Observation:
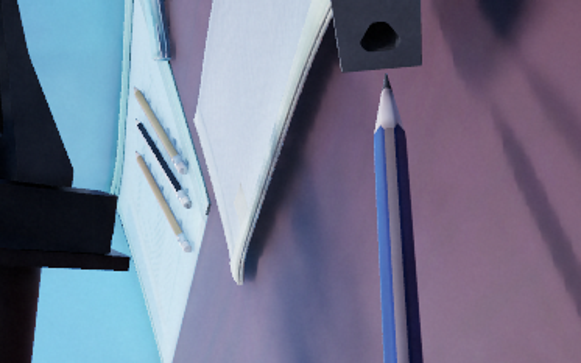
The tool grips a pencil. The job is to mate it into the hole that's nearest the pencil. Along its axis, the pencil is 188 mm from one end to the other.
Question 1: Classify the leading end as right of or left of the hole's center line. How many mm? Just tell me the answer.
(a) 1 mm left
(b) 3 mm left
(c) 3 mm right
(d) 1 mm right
d

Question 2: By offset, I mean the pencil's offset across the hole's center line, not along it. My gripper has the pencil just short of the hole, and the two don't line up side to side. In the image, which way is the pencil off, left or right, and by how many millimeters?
Right, 1 mm

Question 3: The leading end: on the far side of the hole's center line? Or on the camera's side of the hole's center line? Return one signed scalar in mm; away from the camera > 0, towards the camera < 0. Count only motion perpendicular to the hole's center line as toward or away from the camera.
9

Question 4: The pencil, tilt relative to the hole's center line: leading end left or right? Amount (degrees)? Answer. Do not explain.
left, 1°
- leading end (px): (385, 73)
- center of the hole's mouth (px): (380, 38)
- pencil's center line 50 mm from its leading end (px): (396, 249)
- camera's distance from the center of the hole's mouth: 17.5 cm
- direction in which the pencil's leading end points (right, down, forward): [-0.01, -0.86, 0.50]
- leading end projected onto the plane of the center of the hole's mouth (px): (385, 66)
